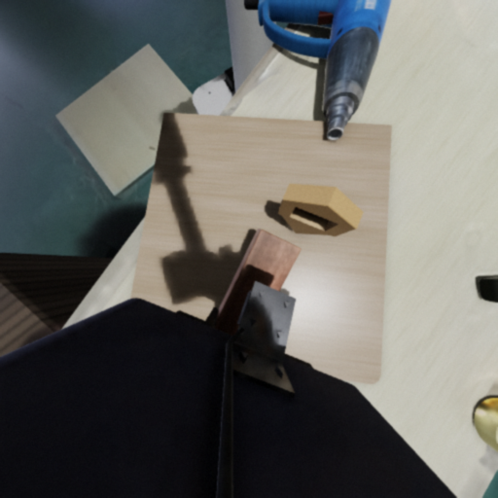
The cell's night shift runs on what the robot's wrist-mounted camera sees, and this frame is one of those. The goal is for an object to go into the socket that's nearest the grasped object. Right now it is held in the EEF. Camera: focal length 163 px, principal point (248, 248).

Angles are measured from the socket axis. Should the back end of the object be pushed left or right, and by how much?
Right, 3.9°
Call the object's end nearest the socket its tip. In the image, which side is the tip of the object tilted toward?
Right
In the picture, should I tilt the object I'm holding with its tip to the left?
Yes
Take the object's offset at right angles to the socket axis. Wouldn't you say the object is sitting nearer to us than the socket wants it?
Yes
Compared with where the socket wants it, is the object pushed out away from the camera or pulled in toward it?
Pulled in
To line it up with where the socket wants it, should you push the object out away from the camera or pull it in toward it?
Push out
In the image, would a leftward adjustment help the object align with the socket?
No
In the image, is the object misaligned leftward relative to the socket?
Yes
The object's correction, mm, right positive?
22.5 mm
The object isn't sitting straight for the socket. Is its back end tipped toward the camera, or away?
Away
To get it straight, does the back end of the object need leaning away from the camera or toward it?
Toward the camera
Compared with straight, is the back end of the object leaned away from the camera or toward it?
Away from the camera
